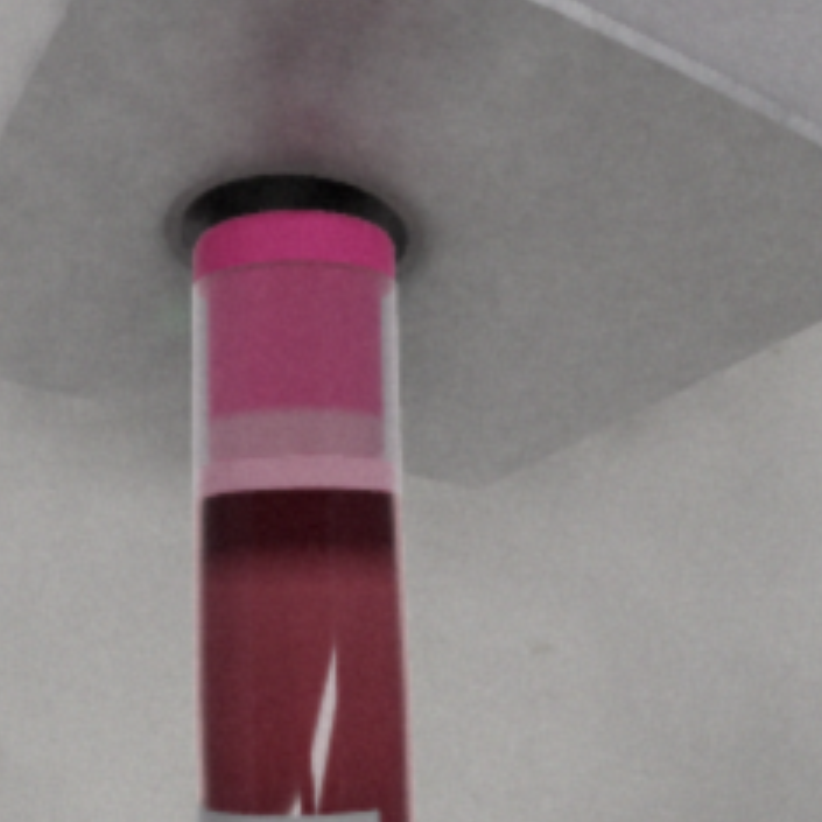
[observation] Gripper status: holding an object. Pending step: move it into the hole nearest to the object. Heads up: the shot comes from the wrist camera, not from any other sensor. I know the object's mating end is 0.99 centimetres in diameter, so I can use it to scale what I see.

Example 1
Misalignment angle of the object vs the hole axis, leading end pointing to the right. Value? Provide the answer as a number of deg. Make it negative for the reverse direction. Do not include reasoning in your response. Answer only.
-4.4
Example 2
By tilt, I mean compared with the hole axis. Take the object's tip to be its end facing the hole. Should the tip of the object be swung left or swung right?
It should be swung right.
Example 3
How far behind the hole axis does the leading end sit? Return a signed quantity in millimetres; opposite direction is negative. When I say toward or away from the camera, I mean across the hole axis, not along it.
-4.4
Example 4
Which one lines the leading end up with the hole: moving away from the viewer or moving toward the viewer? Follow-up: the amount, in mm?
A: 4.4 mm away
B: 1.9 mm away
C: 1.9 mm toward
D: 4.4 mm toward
A
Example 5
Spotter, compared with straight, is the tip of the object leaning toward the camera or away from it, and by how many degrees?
Toward the camera, 13.7°
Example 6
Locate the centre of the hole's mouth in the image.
[293, 237]
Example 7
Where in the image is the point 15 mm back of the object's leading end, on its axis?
[298, 544]
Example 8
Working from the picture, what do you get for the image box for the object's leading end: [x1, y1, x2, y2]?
[193, 204, 393, 264]
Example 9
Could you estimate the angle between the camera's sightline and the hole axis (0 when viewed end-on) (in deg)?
59.0°
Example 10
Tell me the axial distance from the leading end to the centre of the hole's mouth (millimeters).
2.6 mm
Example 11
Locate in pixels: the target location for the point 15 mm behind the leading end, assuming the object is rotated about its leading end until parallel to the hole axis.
[274, 529]
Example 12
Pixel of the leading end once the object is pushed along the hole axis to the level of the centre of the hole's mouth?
[297, 193]
